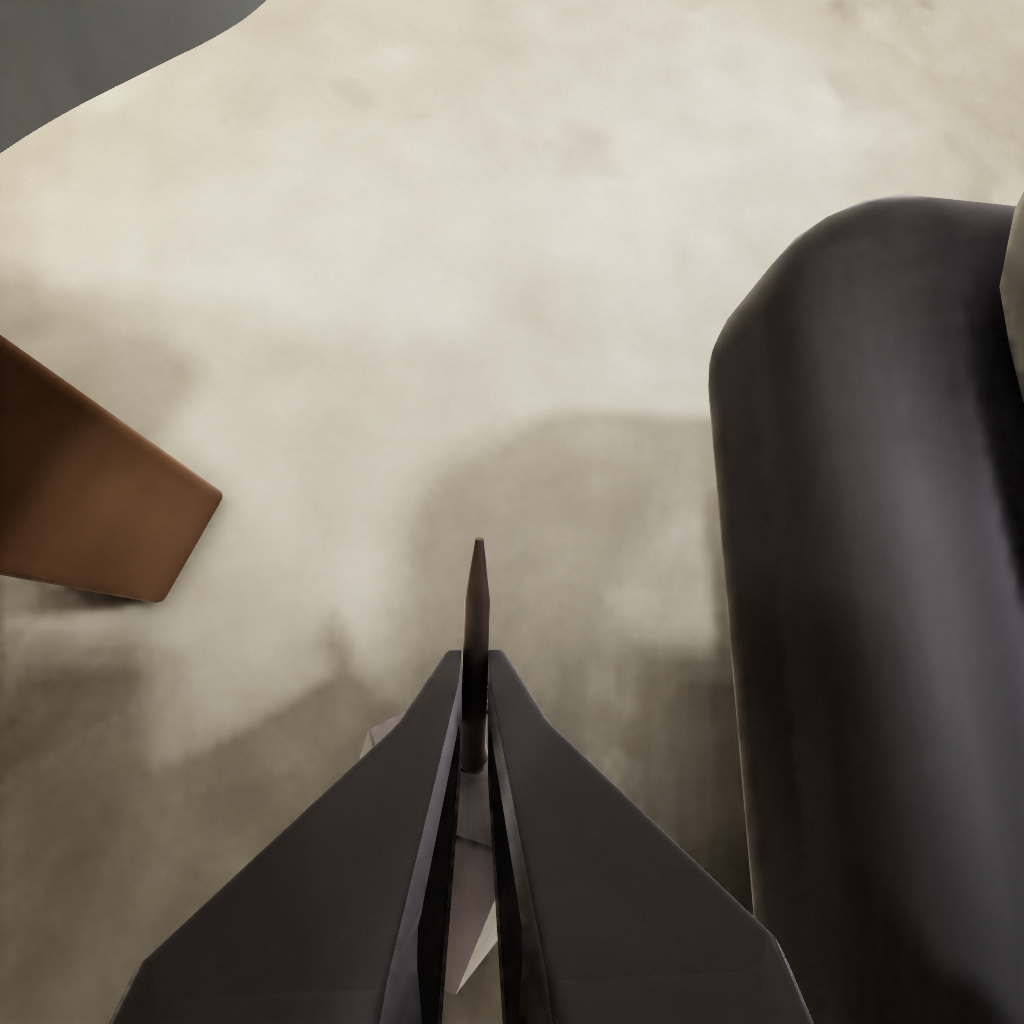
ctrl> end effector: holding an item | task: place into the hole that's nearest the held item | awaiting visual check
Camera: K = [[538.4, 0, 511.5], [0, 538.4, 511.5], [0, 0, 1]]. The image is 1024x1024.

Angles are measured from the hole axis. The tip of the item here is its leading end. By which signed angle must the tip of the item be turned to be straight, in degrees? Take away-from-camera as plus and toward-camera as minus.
-7.2°

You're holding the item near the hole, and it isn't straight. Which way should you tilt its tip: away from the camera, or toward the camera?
toward

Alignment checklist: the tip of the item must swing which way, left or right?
left

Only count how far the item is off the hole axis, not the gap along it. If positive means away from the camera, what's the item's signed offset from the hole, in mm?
-3.9 mm
